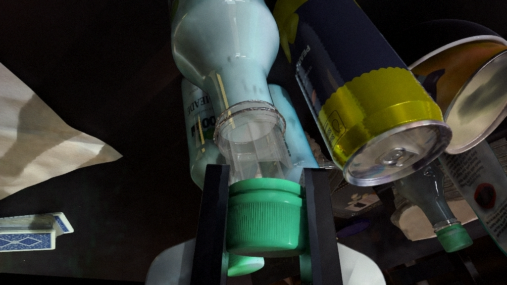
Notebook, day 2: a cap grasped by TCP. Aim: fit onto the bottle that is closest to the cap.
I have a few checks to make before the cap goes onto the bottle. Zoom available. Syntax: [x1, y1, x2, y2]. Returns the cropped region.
[170, 125, 330, 285]
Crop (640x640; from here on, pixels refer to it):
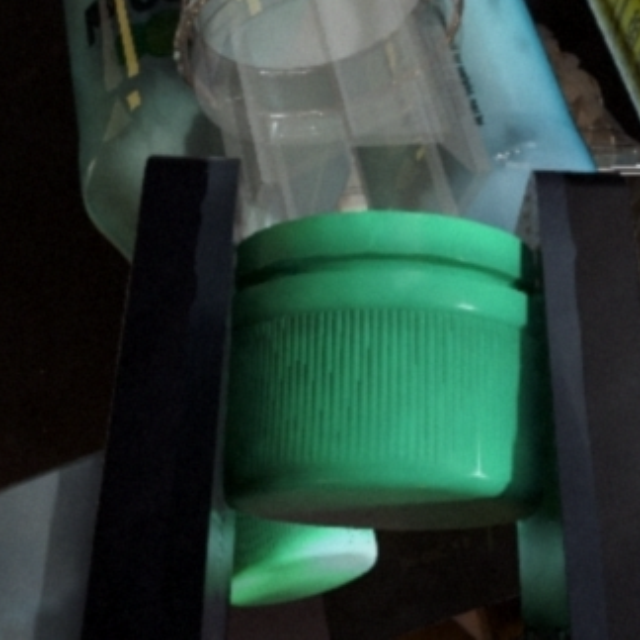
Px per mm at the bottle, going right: 12.4
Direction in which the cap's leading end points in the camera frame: [0.03, -0.89, 0.46]
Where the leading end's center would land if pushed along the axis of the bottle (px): [372, 224]

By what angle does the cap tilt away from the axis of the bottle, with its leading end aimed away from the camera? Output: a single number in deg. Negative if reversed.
-7

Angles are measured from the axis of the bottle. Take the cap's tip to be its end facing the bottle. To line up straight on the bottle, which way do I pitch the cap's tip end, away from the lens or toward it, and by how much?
Away from the lens, 7°
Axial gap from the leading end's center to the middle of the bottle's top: 4 mm
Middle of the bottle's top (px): [367, 203]
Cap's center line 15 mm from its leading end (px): [382, 454]

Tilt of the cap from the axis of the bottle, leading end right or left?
Right

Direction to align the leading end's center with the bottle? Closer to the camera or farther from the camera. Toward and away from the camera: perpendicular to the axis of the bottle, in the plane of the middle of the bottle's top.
Closer

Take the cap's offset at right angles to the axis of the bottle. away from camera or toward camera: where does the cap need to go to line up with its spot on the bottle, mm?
toward camera, 4 mm
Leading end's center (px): [383, 263]
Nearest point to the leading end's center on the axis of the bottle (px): [378, 244]
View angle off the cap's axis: 72 degrees
